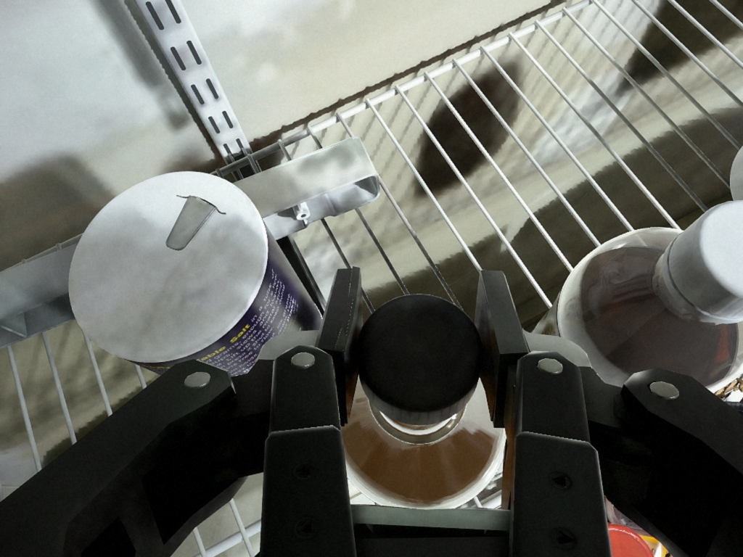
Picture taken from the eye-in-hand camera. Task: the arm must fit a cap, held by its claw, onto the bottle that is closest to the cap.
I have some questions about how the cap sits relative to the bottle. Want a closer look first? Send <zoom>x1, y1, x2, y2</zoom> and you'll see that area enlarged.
<zoom>320, 280, 530, 490</zoom>
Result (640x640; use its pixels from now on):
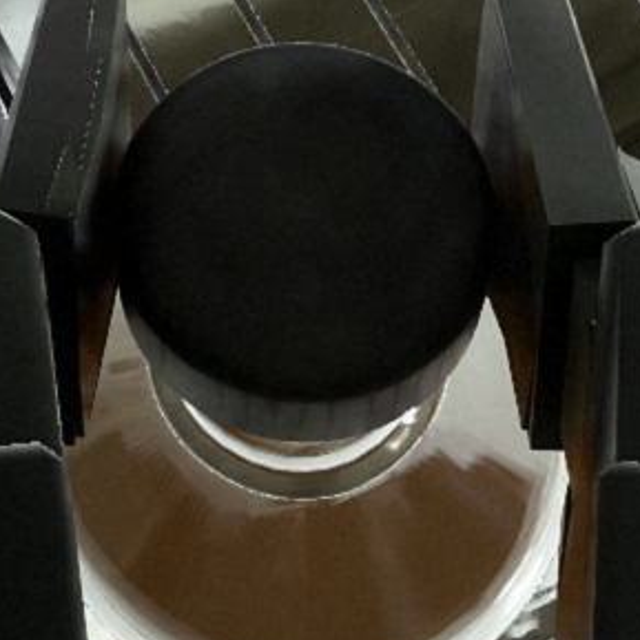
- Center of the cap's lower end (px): (299, 260)
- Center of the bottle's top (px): (297, 317)
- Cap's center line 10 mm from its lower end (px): (303, 214)
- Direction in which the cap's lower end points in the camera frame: [0.05, 0.50, 0.87]
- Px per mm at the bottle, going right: 11.2
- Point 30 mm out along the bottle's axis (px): (297, 239)
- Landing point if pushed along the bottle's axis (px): (299, 294)
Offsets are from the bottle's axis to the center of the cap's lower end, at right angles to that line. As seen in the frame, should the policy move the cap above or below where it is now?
Below
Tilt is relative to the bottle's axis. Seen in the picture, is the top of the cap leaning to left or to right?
right
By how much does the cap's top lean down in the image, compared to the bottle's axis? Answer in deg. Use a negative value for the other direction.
-8.1
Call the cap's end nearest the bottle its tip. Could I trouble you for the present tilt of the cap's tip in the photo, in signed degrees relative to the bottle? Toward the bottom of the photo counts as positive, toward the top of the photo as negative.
+8.1°
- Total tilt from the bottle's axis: 8.3 deg
